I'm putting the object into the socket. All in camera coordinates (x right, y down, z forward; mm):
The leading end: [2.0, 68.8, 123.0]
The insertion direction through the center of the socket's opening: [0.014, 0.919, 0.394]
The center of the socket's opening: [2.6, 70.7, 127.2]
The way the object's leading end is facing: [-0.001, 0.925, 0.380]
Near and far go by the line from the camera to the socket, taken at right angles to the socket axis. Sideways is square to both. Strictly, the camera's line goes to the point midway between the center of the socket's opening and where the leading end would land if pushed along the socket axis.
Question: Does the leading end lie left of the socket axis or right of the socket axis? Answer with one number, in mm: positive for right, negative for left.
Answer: -1
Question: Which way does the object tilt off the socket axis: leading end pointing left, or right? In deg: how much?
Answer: Left, 1°
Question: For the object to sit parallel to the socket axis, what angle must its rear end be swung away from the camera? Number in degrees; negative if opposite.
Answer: -1
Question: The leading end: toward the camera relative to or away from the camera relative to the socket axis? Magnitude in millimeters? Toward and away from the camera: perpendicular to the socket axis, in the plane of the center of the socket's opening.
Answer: Toward, 3 mm
